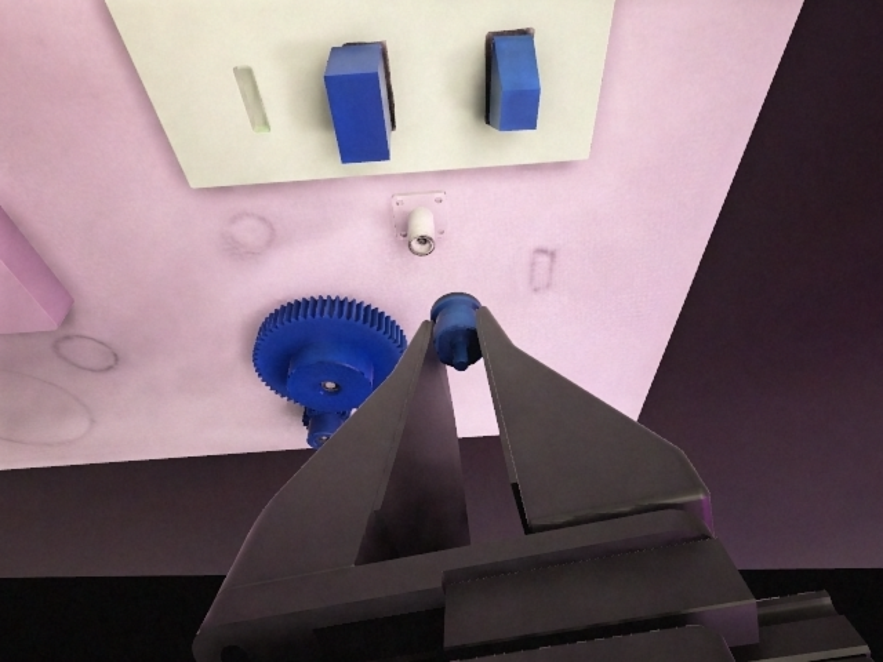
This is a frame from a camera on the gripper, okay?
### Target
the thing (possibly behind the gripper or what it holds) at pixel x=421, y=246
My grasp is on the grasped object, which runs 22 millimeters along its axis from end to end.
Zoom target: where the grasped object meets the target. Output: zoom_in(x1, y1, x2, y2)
zoom_in(300, 160, 580, 440)
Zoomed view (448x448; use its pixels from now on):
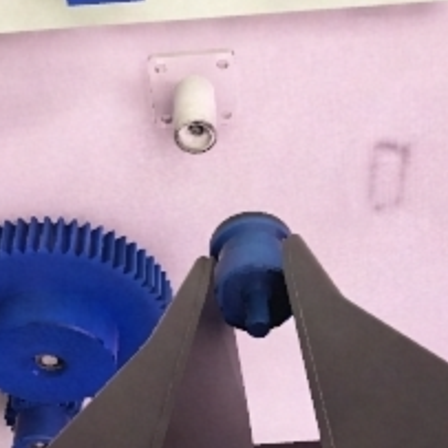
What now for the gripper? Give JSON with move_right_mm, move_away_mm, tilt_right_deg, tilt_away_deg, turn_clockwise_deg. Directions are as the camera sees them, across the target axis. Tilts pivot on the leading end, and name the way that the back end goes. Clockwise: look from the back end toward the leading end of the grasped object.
{"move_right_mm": -8.8, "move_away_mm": 0.7, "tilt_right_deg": 1, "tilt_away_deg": 11, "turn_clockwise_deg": 0}
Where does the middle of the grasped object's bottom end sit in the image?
(251, 246)
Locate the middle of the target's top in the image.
(195, 137)
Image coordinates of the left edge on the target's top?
(173, 139)
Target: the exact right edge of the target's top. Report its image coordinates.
(217, 136)
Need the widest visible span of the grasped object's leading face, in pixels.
86 px
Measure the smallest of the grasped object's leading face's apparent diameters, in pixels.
71 px
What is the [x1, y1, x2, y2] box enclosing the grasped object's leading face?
[209, 209, 294, 280]
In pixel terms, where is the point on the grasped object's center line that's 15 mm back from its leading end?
(256, 300)
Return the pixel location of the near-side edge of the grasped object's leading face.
(250, 209)
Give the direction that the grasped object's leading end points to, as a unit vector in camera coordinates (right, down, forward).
[-0.02, -0.58, 0.81]
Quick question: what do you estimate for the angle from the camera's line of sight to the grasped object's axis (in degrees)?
34°
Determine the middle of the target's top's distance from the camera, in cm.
16.3 cm
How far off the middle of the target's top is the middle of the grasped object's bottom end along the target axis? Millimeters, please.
31.1 mm
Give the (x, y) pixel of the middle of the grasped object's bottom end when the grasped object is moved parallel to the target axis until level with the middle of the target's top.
(241, 132)
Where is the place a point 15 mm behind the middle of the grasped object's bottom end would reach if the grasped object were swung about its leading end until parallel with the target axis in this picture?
(258, 314)
